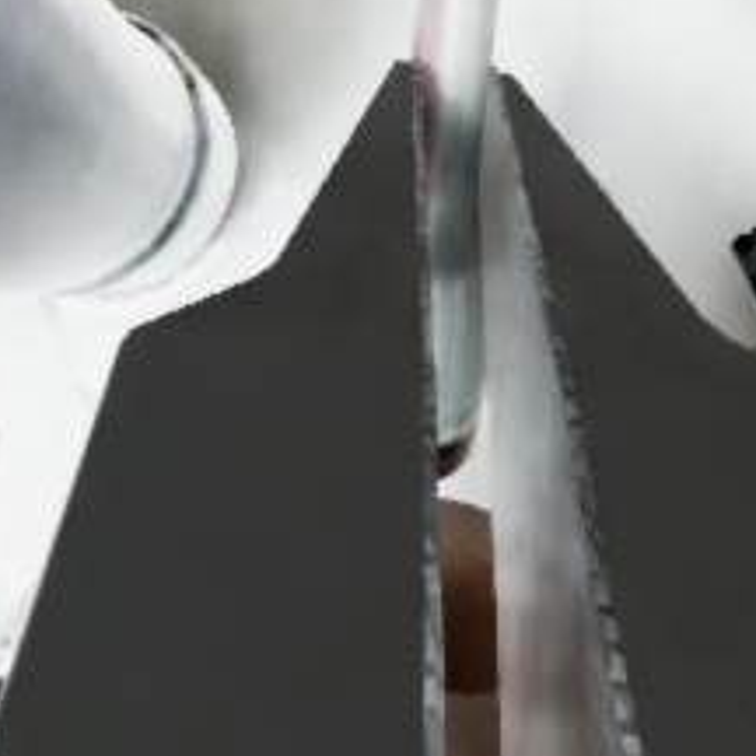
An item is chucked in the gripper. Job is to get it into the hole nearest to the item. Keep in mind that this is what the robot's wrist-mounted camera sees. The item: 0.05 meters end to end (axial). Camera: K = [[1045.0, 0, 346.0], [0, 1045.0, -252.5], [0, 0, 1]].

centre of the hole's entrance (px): [447, 612]
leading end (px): [410, 437]
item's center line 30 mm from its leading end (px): [462, 53]
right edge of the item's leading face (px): [475, 454]
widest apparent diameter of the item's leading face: 131 px
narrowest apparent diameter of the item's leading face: 98 px
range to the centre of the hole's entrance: 8.8 cm
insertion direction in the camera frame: [-0.13, 0.99, 0.06]
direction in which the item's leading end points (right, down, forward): [-0.11, 0.99, 0.13]
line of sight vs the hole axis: 48°
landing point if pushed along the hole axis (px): [403, 485]
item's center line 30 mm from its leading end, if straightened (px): [464, 43]
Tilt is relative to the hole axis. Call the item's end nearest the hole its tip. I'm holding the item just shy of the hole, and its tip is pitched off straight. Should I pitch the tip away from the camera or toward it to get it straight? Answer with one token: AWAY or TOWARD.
TOWARD
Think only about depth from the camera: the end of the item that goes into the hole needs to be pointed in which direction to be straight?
Toward the camera
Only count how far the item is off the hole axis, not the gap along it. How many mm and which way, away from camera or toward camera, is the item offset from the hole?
10 mm away from the camera.
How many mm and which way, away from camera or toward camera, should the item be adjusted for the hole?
10 mm toward the camera.
